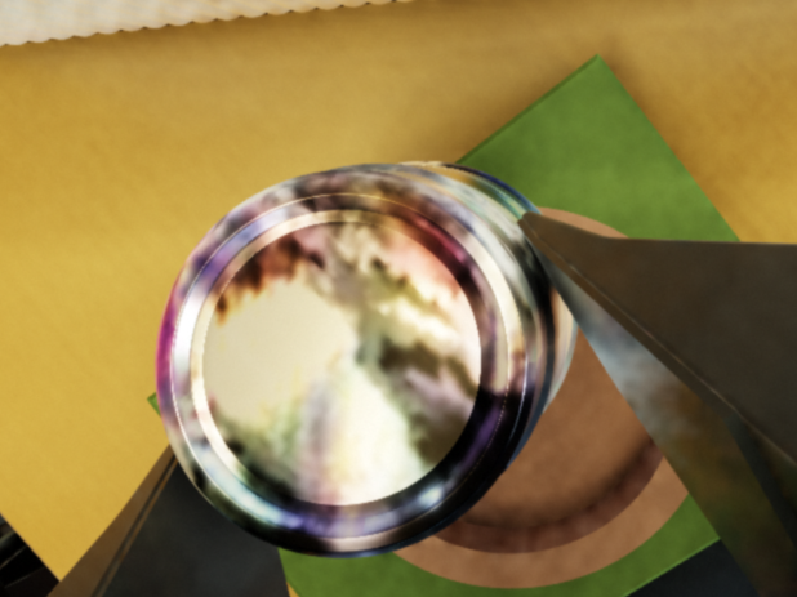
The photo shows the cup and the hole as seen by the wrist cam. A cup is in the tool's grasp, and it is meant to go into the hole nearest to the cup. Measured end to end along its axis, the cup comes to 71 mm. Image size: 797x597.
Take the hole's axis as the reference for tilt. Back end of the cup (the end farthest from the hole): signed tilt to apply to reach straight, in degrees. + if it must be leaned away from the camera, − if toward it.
8°

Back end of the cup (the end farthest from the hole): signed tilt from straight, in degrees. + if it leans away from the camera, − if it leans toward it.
-8°

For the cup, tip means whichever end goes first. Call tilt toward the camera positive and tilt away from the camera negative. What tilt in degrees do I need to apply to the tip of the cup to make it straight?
+8°

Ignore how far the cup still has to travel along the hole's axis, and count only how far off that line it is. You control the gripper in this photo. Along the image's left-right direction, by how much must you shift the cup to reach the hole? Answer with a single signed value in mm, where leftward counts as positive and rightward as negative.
-21.3 mm

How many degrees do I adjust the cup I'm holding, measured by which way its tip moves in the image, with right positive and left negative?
-4°

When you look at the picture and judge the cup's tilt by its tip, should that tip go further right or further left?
The tip should go further left.

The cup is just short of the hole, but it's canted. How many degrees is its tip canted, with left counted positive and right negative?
-4°

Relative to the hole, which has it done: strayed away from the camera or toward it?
toward

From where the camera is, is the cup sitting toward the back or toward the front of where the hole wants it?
front
